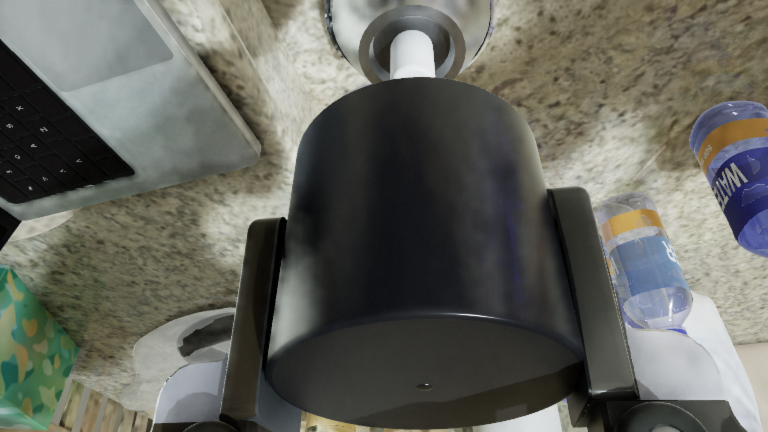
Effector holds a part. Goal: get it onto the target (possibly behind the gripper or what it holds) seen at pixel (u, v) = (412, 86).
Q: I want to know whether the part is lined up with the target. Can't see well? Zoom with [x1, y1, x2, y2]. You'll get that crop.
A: [210, 0, 630, 420]
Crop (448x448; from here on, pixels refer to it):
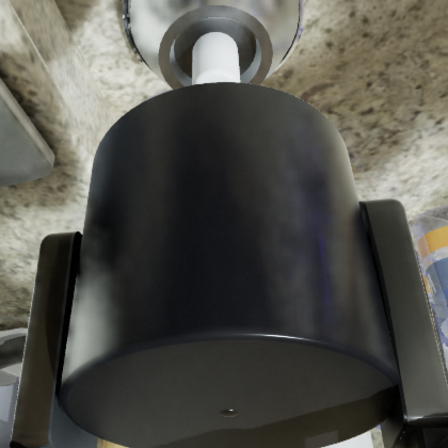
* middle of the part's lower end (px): [219, 184]
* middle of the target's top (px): [216, 92]
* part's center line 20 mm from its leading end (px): [222, 266]
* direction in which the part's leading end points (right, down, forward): [0.01, -0.80, 0.60]
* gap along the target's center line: 34 mm
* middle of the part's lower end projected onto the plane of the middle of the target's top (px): [216, 79]
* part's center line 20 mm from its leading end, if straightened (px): [221, 264]

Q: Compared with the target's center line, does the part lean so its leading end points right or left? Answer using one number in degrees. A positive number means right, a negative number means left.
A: -0.2

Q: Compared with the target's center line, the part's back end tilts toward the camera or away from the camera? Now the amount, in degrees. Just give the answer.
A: 1.4 degrees away

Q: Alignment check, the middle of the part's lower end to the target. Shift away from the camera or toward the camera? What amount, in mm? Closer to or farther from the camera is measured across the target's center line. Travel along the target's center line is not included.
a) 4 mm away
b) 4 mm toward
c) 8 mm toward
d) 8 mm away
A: a
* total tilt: 1.4 degrees
